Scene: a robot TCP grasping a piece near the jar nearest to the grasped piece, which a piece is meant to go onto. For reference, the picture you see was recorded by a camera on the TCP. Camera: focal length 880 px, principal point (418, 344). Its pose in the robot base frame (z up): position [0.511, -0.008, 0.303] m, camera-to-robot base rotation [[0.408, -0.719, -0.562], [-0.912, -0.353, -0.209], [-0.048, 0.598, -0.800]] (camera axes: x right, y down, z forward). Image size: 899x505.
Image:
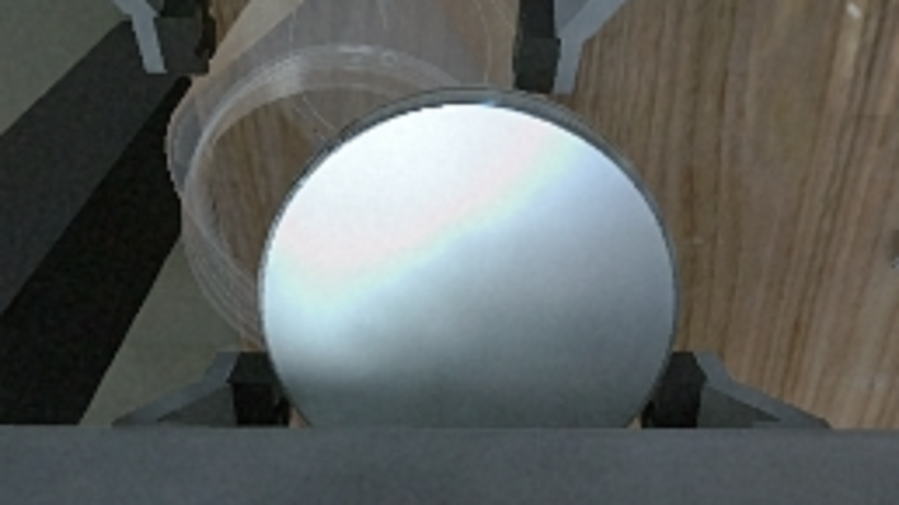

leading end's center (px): (466, 290)
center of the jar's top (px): (347, 245)
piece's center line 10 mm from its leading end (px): (466, 307)
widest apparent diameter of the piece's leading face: 402 px
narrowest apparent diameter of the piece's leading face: 377 px
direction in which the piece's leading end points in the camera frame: [0.05, -0.40, 0.92]
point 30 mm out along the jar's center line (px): (330, 321)
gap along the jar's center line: 18 mm

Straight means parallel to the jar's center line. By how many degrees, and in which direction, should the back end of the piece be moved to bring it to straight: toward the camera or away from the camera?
13°, away from the camera

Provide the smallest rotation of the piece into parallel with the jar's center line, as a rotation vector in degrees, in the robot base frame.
[6, -12, 0]

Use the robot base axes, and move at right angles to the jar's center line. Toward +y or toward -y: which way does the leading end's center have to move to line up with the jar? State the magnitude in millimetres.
25 mm +y

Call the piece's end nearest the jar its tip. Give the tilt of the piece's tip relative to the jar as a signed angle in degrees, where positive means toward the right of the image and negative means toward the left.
+2°

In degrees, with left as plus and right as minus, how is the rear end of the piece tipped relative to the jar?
+2°

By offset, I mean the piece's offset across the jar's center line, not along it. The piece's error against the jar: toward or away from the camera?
Toward

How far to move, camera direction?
3 mm away from the camera.

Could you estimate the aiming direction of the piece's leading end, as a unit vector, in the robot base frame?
[-0.21, -0.10, -0.97]
